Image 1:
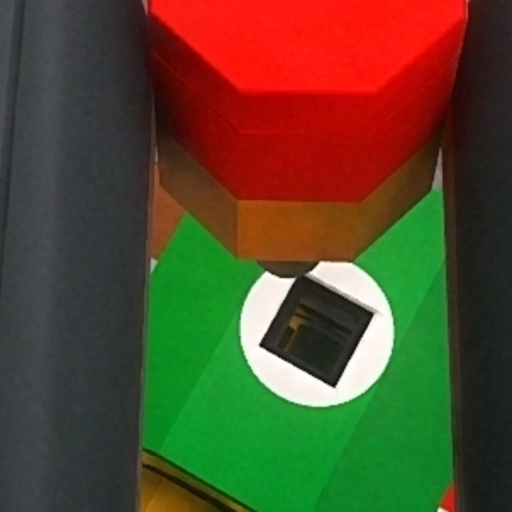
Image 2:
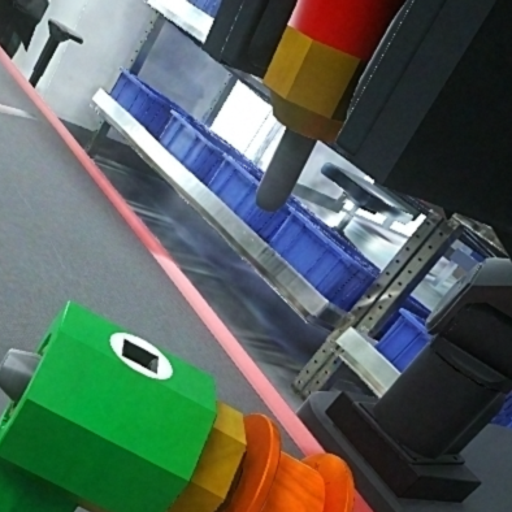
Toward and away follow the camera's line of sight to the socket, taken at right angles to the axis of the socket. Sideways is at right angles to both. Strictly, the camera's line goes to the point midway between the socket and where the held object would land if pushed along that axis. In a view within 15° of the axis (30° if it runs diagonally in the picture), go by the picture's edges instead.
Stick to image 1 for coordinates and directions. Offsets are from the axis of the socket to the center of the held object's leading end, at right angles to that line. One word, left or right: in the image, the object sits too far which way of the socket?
left

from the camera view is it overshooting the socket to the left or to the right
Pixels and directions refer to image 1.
to the left

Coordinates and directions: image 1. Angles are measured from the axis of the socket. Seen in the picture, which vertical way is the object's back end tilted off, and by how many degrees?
Up, 11°

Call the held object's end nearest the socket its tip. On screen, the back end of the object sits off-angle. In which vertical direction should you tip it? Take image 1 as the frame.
Down

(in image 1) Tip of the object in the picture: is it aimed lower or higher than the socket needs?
lower

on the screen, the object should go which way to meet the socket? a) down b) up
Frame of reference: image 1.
b

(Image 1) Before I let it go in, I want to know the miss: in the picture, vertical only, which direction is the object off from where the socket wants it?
Down

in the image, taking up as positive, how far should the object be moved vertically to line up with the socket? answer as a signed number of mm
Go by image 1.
+2 mm
